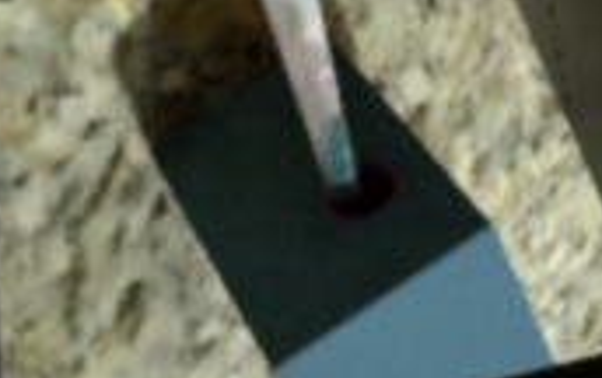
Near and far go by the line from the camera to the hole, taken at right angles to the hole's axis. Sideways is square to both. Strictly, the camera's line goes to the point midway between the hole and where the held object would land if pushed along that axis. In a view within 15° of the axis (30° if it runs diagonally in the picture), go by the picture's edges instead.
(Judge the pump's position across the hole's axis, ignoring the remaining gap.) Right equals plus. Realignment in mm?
2 mm
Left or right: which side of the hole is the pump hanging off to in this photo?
left
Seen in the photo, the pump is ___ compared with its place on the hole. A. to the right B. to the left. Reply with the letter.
B
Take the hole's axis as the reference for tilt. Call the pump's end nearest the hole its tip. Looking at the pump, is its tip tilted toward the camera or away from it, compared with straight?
away
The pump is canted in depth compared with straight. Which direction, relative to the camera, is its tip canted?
Away from the camera
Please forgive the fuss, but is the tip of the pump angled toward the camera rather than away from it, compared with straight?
No
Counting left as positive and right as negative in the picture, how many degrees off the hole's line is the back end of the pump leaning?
-8.6°
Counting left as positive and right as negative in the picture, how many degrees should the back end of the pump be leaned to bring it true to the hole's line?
8.6°
